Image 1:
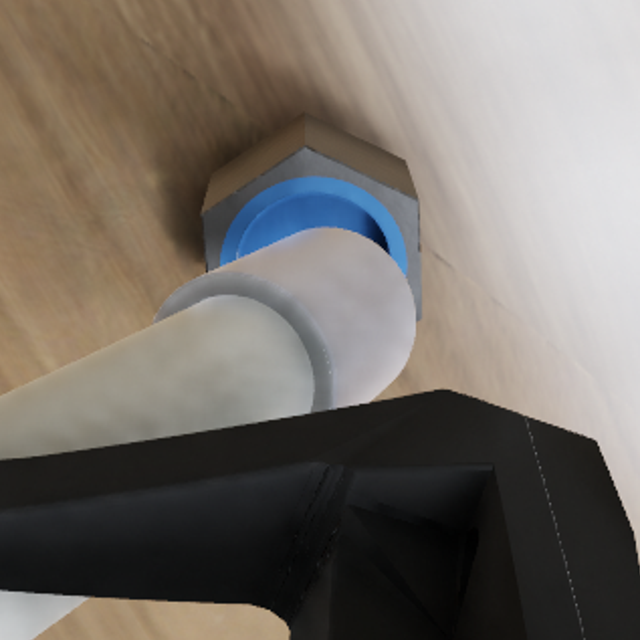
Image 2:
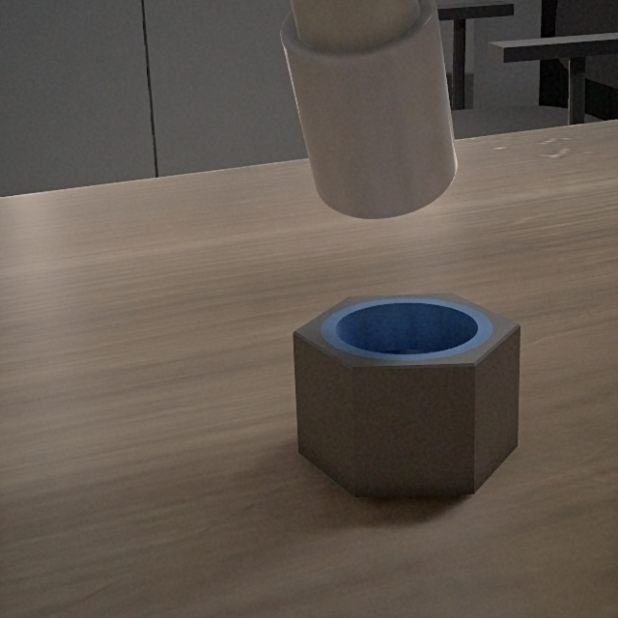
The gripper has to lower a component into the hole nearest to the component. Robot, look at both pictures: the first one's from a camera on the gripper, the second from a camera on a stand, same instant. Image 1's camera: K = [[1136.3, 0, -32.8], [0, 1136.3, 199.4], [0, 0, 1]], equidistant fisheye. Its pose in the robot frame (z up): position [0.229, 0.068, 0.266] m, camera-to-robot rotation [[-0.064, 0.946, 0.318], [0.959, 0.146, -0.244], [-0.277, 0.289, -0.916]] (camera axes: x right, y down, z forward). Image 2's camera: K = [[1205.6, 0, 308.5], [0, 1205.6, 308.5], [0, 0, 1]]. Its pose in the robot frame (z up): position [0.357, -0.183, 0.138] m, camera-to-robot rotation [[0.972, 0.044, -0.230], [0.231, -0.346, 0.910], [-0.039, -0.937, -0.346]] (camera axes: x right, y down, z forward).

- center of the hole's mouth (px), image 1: (313, 268)
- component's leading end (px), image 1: (333, 314)
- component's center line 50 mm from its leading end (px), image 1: (211, 393)
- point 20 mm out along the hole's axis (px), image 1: (314, 302)
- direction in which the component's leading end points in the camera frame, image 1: [0.63, -0.15, 0.76]
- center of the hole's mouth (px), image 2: (406, 327)
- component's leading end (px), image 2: (386, 176)
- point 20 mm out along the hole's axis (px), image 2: (405, 247)
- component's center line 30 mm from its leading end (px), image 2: (366, 66)
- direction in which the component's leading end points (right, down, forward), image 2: [0.19, 0.72, 0.66]
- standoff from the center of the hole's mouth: 36.2 mm
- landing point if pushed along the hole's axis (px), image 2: (388, 322)
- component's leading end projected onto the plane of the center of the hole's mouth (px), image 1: (329, 249)
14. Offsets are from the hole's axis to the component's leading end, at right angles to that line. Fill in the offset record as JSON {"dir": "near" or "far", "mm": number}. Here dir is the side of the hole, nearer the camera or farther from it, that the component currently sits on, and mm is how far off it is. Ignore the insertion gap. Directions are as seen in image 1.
{"dir": "near", "mm": 4.0}
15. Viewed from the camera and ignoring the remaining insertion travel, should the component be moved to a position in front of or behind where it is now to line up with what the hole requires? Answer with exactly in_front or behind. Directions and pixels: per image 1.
behind
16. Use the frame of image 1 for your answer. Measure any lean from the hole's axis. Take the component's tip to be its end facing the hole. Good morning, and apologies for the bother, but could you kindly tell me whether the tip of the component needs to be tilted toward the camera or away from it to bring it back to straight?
Toward
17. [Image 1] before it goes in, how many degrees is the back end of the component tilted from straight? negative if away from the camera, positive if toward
+9°
